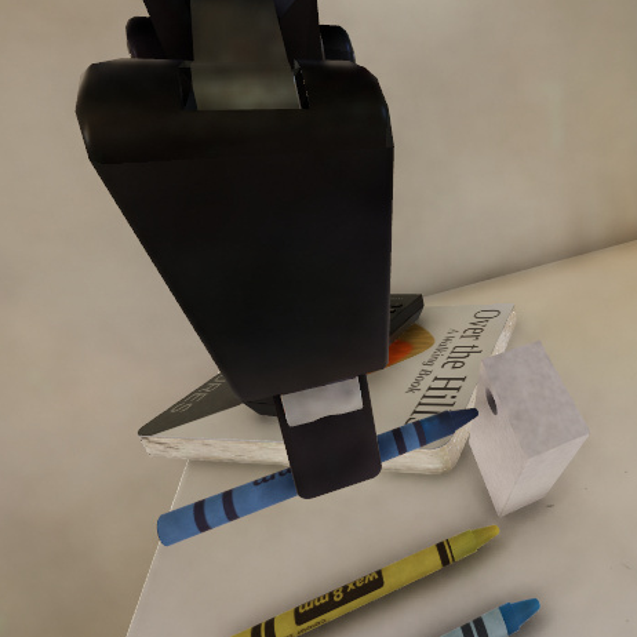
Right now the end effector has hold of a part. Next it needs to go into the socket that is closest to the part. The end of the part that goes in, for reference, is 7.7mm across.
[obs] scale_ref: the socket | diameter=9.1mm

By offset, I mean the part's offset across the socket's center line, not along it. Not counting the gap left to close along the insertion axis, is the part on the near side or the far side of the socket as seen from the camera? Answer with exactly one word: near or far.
far
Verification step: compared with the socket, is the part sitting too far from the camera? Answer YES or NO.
YES
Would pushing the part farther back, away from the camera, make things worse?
Yes
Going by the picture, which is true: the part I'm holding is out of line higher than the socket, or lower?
lower
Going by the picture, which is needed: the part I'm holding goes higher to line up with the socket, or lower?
higher
